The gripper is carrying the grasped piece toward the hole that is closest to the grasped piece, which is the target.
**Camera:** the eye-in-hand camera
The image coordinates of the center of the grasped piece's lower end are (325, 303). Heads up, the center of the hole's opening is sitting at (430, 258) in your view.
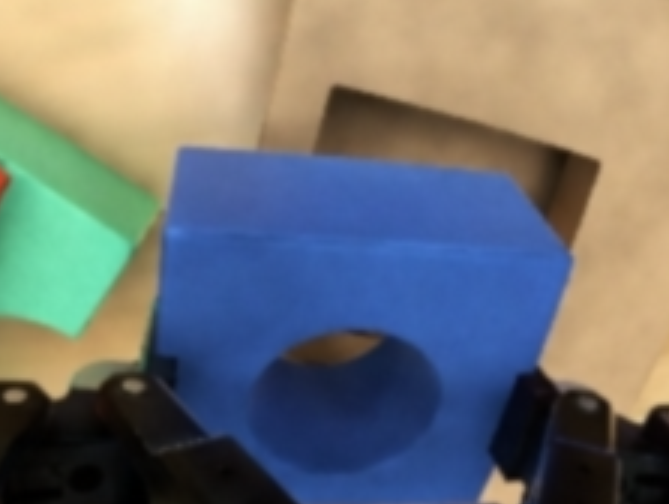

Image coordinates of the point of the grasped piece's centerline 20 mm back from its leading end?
(336, 355)
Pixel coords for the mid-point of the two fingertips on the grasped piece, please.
(324, 331)
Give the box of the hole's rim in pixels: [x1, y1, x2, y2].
[257, 82, 603, 403]
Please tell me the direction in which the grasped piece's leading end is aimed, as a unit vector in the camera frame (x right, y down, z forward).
[0.02, -0.45, 0.89]
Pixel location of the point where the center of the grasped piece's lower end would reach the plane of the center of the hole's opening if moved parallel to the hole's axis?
(323, 266)
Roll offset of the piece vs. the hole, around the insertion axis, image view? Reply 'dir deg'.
ccw 7.7
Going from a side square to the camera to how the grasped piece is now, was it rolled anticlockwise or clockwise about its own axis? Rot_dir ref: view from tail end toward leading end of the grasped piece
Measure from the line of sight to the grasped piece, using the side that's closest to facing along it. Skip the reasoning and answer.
clockwise
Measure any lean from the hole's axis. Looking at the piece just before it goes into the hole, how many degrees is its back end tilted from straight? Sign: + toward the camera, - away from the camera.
-9.6°
